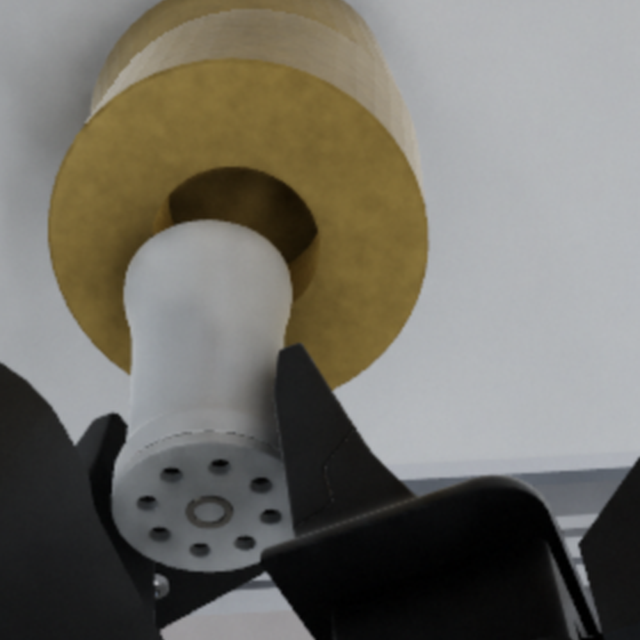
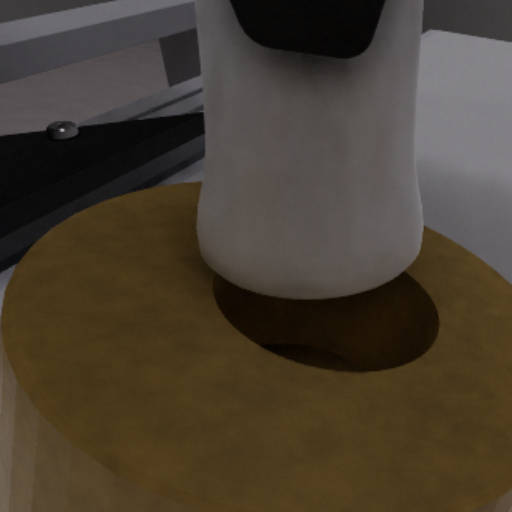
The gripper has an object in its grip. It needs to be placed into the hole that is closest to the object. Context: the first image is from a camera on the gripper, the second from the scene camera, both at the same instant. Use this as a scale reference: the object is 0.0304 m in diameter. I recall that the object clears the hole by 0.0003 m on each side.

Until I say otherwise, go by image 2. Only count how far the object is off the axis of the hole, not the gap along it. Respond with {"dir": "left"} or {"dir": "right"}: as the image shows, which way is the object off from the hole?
{"dir": "left"}
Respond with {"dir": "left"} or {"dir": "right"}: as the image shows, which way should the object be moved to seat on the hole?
{"dir": "right"}
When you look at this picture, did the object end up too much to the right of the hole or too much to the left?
left
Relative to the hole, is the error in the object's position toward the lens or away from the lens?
Away from the lens
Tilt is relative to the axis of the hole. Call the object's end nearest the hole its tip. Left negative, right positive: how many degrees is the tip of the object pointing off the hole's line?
13.6°
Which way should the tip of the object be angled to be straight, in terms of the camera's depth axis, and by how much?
Toward the camera, 2.7°
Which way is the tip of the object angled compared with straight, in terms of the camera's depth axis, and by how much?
Away from the camera, 2.7°
